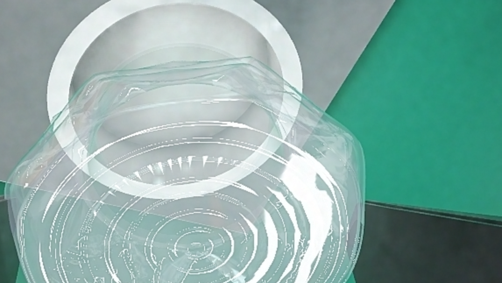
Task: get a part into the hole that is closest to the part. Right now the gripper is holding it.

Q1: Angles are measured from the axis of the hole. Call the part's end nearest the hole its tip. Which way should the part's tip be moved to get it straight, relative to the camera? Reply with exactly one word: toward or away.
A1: toward
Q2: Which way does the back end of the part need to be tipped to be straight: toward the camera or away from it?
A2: The back end needs to be tipped away from the camera.
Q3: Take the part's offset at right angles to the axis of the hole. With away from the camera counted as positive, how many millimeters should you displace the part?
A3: -4 mm
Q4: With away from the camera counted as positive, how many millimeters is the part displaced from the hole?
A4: 4 mm
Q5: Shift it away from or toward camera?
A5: Toward
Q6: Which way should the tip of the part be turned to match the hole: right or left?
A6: Left
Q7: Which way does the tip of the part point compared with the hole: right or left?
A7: Right
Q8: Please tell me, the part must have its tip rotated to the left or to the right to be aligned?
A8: To the left.
